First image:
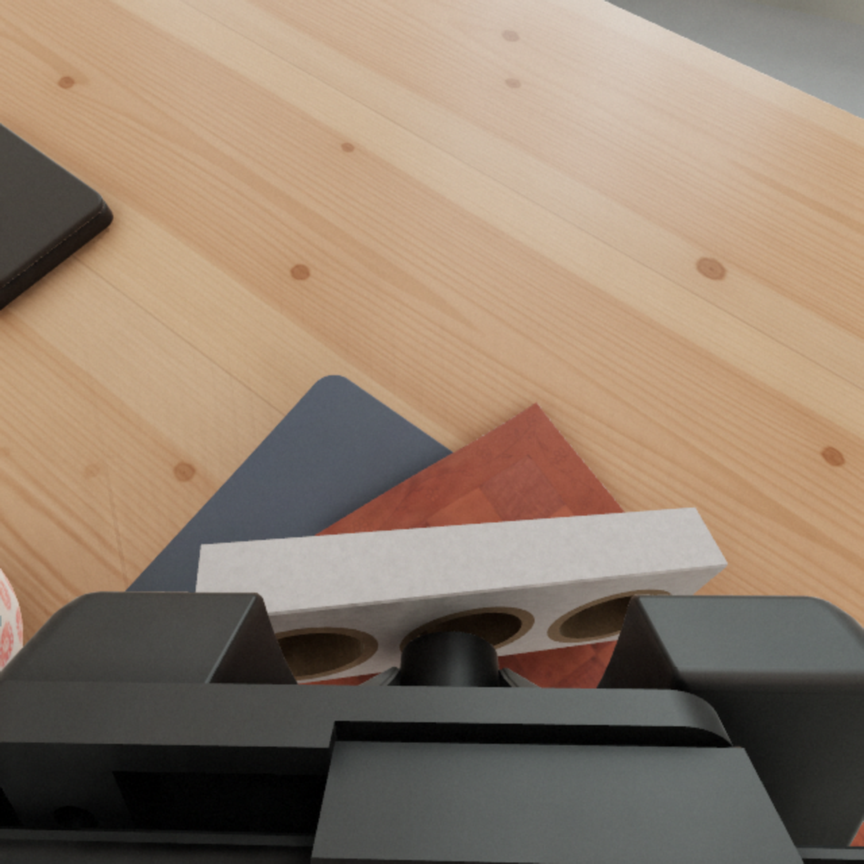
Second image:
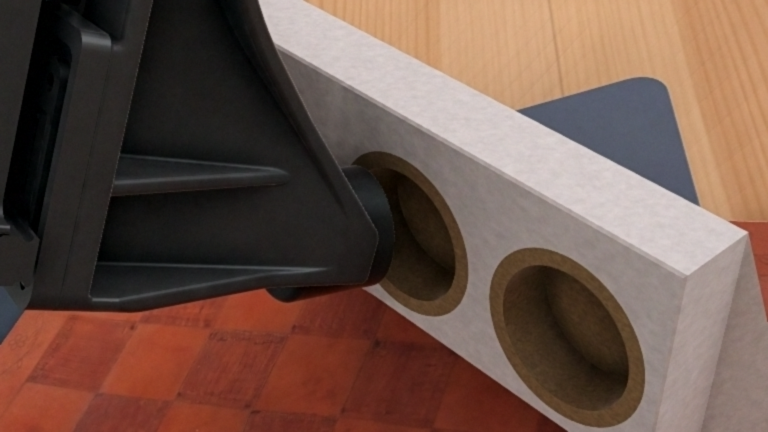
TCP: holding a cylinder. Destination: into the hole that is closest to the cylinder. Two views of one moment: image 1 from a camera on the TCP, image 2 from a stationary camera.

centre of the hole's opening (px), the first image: [467, 636]
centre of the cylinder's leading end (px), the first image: [449, 657]
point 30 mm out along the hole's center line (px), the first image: [491, 744]
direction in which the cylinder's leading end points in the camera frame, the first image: [0.02, -0.61, 0.79]
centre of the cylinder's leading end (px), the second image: [362, 225]
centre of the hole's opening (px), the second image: [402, 235]
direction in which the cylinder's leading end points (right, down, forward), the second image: [0.85, -0.14, 0.51]
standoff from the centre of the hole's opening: 6.1 mm
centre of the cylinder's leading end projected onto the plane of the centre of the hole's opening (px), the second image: [381, 215]
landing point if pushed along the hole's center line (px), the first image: [445, 636]
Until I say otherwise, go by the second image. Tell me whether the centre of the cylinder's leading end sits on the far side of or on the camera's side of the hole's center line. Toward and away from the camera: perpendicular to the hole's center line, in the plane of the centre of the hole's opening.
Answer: far side
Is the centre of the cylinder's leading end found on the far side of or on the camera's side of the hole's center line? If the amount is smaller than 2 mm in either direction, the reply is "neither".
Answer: far side
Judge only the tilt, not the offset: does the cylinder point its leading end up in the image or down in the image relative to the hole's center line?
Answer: down
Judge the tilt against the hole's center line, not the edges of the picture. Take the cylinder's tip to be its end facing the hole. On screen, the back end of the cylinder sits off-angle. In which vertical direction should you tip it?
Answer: Down
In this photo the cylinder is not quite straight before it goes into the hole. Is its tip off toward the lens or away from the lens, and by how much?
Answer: Toward the lens, 2°
